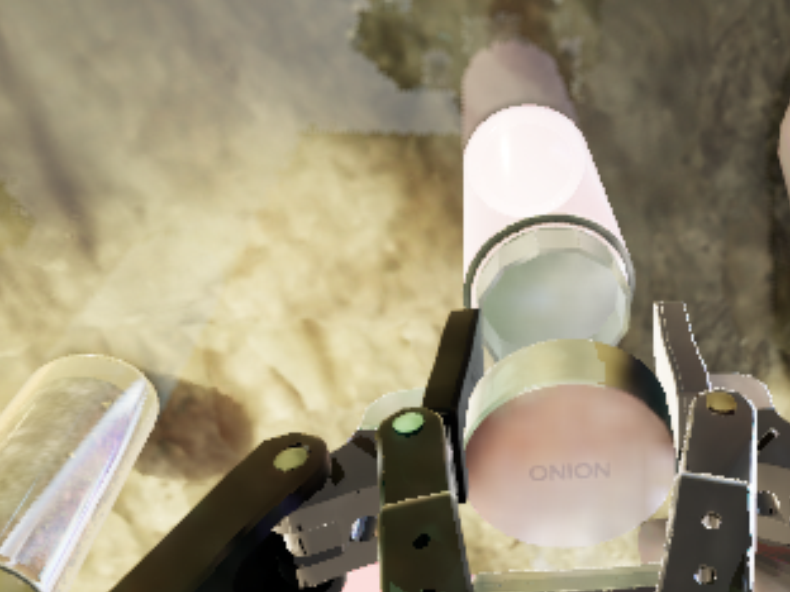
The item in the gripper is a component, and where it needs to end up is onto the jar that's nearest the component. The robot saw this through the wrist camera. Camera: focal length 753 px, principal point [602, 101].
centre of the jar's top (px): [555, 315]
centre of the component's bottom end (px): [568, 422]
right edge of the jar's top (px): [631, 299]
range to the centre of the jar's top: 18.7 cm
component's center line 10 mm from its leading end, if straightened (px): [574, 458]
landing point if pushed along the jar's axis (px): [555, 349]

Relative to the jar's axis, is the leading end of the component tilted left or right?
right

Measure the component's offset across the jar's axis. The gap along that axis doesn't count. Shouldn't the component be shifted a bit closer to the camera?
Yes

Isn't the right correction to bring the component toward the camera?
Yes
